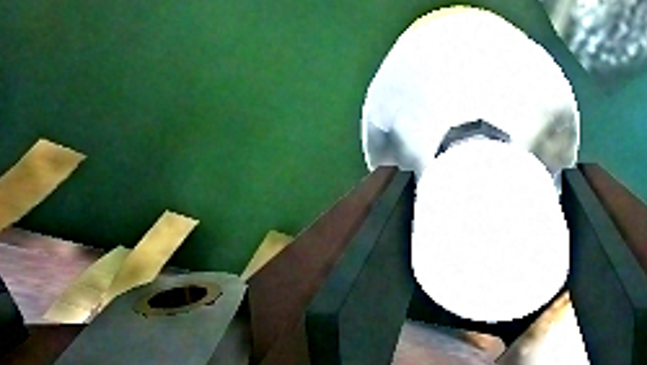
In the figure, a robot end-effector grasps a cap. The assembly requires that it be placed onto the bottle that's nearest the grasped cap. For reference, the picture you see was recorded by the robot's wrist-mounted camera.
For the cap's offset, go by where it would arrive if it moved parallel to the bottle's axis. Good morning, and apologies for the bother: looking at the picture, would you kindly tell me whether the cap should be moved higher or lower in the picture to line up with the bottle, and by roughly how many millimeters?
Lower, by 2.7 mm
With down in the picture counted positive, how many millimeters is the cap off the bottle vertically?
-2.7 mm
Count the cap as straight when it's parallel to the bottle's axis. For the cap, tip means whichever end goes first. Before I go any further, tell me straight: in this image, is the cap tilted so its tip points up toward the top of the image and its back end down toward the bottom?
Yes
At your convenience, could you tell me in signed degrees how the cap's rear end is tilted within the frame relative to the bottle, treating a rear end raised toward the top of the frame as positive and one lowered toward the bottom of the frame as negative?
-12°
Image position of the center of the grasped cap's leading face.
(486, 206)
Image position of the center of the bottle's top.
(475, 174)
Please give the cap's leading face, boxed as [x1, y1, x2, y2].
[415, 140, 556, 263]
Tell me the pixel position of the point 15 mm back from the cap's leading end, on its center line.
(486, 248)
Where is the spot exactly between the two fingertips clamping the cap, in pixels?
(489, 220)
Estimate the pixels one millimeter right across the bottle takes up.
3.9
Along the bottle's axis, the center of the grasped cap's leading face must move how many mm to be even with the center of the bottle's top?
Unclear from nearly end-on: probably 32 to 48 mm. A side view would settle it.
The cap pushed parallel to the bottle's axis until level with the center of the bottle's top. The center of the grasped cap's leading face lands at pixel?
(484, 163)
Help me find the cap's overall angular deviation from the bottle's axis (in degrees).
12°
